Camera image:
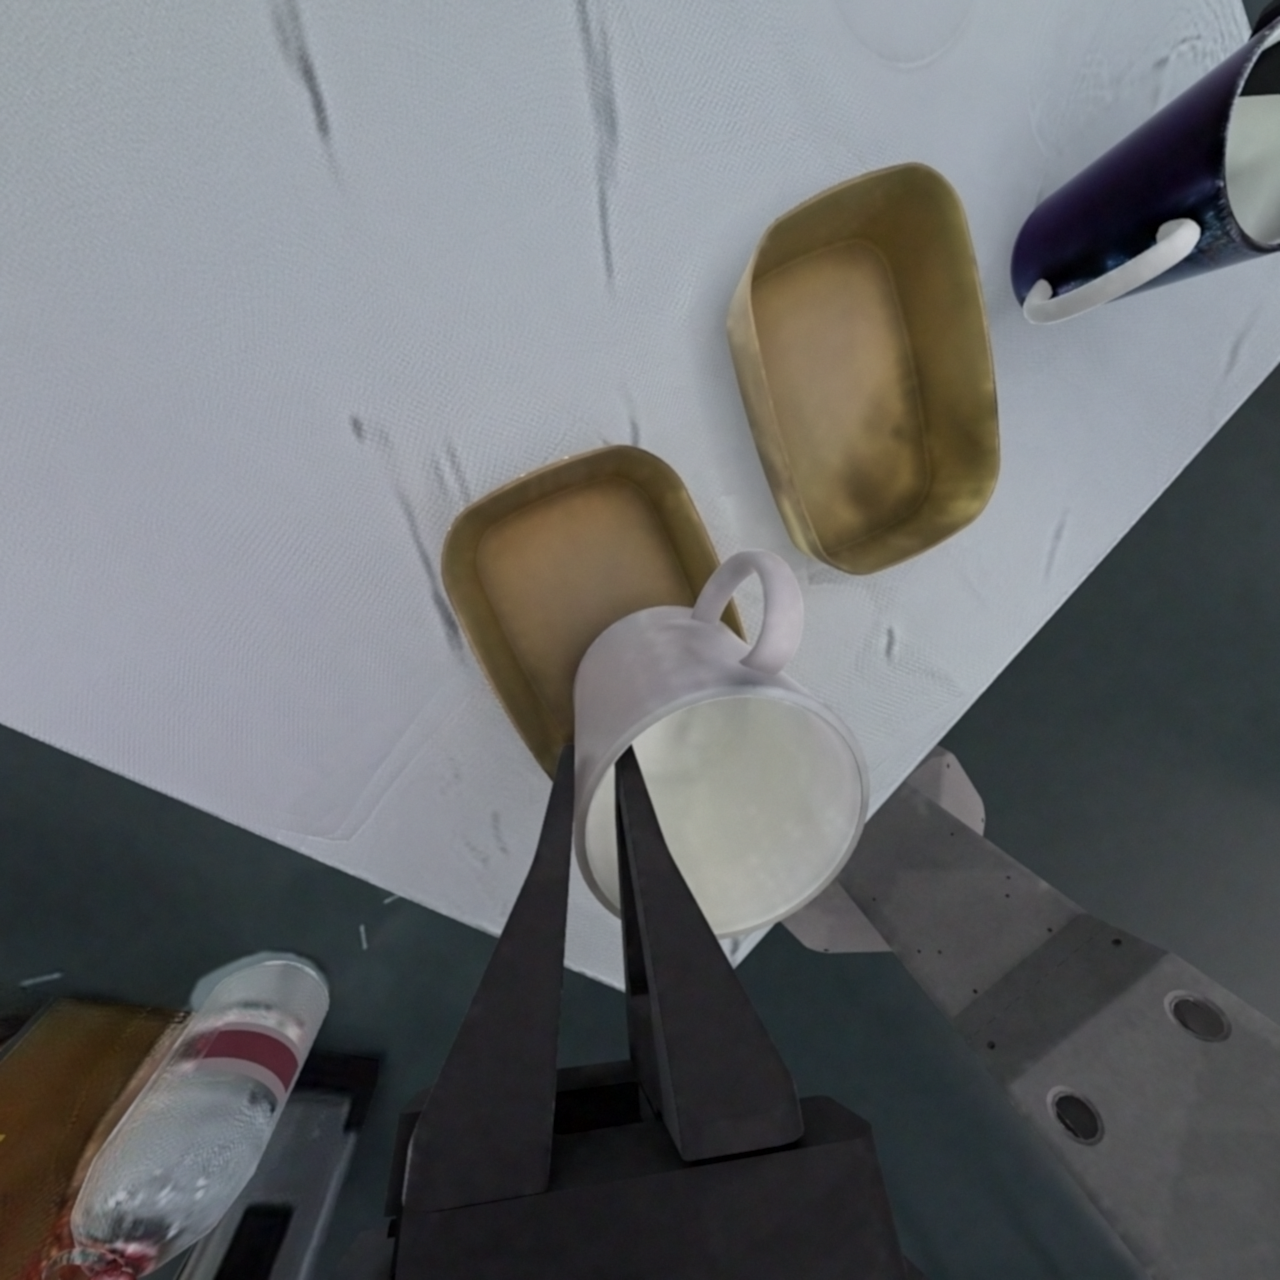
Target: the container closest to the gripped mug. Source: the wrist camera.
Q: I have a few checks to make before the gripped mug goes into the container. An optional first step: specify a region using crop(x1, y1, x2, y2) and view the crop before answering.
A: crop(320, 160, 1100, 940)
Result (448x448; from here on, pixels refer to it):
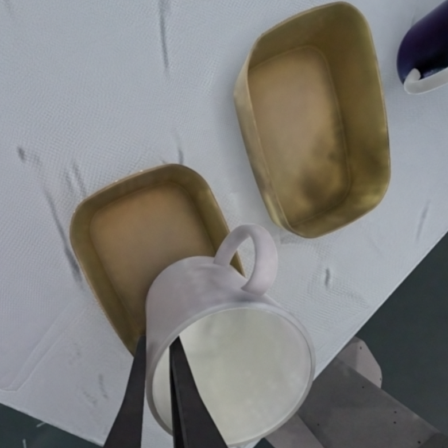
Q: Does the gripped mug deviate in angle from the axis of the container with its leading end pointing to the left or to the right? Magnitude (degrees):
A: Right, 3.0°
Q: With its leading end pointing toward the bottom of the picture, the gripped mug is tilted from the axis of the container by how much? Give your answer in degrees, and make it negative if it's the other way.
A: -2.3
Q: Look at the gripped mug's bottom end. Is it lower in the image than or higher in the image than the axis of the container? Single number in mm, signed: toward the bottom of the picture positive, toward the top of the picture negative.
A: 20.2
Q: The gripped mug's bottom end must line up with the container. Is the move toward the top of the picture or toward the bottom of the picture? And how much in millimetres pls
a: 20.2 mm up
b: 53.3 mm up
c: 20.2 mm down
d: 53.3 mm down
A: a
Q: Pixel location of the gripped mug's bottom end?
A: (198, 306)
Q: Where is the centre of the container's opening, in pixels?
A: (172, 281)
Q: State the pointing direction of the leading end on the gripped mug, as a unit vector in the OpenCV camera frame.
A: [-0.15, -0.30, 0.94]
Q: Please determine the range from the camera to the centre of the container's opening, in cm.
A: 20.8 cm
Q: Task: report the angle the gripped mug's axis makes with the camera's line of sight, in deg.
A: 27.0°
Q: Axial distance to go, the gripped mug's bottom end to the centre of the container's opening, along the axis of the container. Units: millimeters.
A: Hard to tell at this size: probably 0 to 19 mm. A closer look would settle it.
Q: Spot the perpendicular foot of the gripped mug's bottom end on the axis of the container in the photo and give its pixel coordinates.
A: (174, 284)
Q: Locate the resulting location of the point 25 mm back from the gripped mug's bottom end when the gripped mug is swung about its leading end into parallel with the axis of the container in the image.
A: (206, 319)
